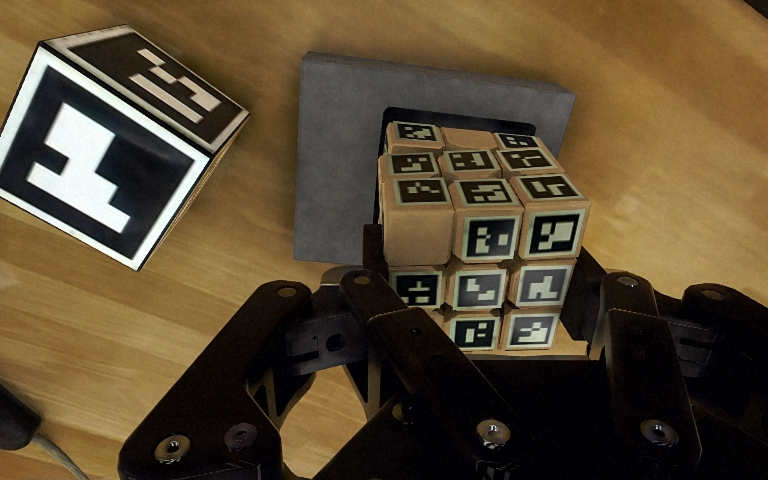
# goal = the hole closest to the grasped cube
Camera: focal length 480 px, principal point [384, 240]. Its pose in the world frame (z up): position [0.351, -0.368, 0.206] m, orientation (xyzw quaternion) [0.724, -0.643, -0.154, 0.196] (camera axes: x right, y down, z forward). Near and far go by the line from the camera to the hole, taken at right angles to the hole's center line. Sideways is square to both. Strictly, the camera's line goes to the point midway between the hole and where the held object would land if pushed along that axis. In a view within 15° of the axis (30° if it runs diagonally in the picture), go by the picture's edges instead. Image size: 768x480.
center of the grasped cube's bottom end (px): [451, 195]
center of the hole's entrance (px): [448, 187]
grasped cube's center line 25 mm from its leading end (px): [460, 231]
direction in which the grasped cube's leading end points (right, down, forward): [-0.01, -0.58, 0.82]
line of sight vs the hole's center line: 24°
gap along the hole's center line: 9.9 mm
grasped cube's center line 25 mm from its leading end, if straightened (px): [462, 224]
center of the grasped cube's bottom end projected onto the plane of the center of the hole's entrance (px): [447, 185]
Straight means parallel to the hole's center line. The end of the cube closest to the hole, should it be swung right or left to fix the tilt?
It should be swung left.
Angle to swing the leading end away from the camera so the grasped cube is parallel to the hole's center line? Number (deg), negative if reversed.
6
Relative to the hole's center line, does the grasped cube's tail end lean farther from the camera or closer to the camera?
farther
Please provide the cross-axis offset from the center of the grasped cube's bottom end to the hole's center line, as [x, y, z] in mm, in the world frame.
[-0.9, -0.3, 0.0]
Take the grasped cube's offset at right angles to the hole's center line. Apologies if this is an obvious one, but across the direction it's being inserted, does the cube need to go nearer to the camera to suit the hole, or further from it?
further
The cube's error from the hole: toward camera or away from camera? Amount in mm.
Toward camera, 0.9 mm.
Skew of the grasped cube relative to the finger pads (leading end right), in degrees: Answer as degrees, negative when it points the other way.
0
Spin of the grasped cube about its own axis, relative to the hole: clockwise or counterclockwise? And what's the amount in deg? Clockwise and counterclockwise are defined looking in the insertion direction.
1° counterclockwise
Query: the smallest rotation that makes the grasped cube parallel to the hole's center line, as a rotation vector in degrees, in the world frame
[0, 6, 0]
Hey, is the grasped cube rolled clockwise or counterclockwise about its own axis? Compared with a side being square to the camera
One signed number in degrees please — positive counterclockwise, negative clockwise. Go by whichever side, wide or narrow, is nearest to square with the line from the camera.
-23
